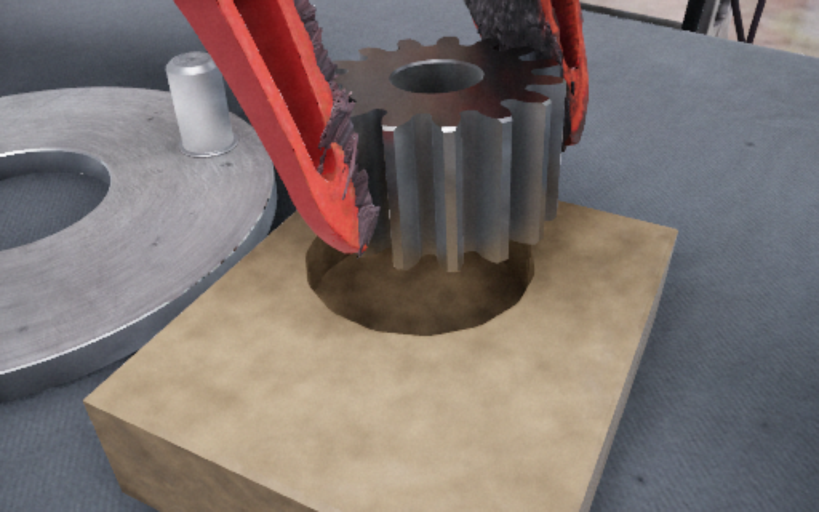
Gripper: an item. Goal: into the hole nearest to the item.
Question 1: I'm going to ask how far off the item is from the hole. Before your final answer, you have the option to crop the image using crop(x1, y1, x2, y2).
crop(230, 0, 680, 450)
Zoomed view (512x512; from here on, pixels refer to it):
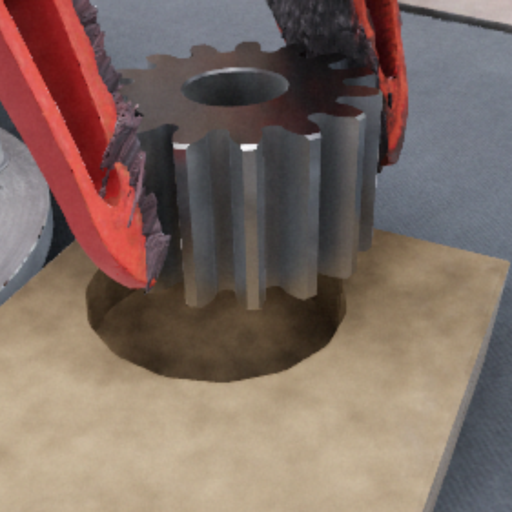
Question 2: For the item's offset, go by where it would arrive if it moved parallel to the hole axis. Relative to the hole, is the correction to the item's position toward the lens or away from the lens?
Toward the lens
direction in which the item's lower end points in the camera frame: [0.06, 0.82, 0.56]
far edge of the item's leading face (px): (239, 177)
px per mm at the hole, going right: 5.9
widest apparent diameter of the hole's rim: 260 px
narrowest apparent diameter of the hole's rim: 159 px
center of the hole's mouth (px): (215, 292)
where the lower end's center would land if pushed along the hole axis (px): (239, 283)
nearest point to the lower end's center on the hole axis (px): (215, 243)
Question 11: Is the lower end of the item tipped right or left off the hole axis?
right
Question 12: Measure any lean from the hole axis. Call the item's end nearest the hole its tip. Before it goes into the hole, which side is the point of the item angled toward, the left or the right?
It's angled toward the right.
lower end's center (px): (239, 236)
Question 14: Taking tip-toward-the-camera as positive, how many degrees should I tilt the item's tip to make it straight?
-3 degrees
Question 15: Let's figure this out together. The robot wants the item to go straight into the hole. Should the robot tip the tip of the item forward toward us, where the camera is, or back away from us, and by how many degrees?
Back away from us, 3 degrees.
